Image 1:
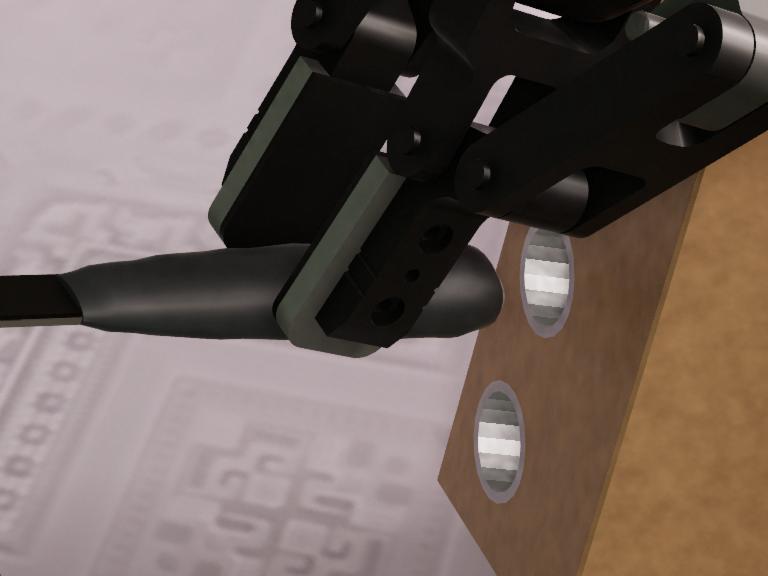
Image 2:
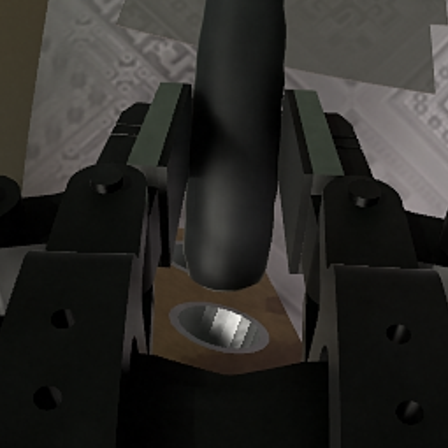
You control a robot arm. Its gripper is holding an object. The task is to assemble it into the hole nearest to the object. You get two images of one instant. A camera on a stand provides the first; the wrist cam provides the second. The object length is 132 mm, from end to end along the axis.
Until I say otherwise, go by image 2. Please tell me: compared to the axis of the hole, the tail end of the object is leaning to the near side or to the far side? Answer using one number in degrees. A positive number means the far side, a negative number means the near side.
-2
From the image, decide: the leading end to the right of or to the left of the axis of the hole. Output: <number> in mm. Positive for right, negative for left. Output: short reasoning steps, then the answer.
Leading end at [223, 285], hole at [220, 326]
Gap along the axis ≈ 11.6 mm
Pushed straight in, it lands at [211, 319]
Its miss has a component of 10.7 px left
Scale that way ≈ 3.74 px/mm
Offset = 10.7 / 3.74 = 2.9 mm
Final answer: -2.9
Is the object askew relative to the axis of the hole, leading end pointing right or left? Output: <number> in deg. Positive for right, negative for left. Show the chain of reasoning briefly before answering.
Leading end at [223, 285]
50 mm back along its center line: [241, 95]
If it were straight, that would be at [288, 104]
The difference has a component of 47.3 px left
At about 4.34 px/mm, that's 47.3 / 4.34 = 10.9 mm
Its tail end leans asin(10.9 / 50) = 13° that way, so its leading end points right
Final answer: 13
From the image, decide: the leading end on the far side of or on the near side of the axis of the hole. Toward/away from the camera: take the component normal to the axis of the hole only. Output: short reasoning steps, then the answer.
Image 2: leading end at [223, 285], hole at [220, 326]
Image 1: leading end at [489, 286], hole at [546, 275]
Let g be the gap along the axis, d the offset away from image 2's camera, and s the offset to the right in image 2
s ≈ -2.9 mm
In image 2 it looks 10.5 mm out along the axis: 0.83 g + 0.56 d + 0.01 s = 10.5
In image 1 it looks 3.2 mm across the axis (down is positive): 0.72 d - 0.69 s = 3.2
Solving: g = 11.6 mm, d = 1.7 mm
Final answer: far side
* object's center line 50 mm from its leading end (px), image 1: [251, 291]
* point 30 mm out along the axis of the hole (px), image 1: [397, 257]
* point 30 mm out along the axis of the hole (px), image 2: [255, 231]
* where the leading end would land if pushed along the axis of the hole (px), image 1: [546, 293]
